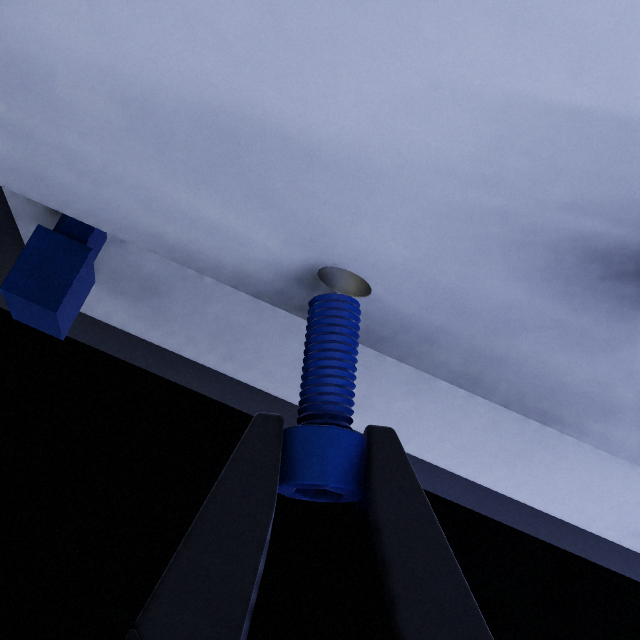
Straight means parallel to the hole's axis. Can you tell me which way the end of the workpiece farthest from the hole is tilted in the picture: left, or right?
Right
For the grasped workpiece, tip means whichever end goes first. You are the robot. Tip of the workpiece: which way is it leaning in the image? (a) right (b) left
b
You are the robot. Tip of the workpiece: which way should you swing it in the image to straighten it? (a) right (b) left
a
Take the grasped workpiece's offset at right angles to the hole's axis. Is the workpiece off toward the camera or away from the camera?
toward the camera
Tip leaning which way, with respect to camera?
Away from the camera.
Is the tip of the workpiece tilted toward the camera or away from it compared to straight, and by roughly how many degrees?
Away from the camera, 3°
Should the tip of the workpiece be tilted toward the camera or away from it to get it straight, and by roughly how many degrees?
Toward the camera, 3°
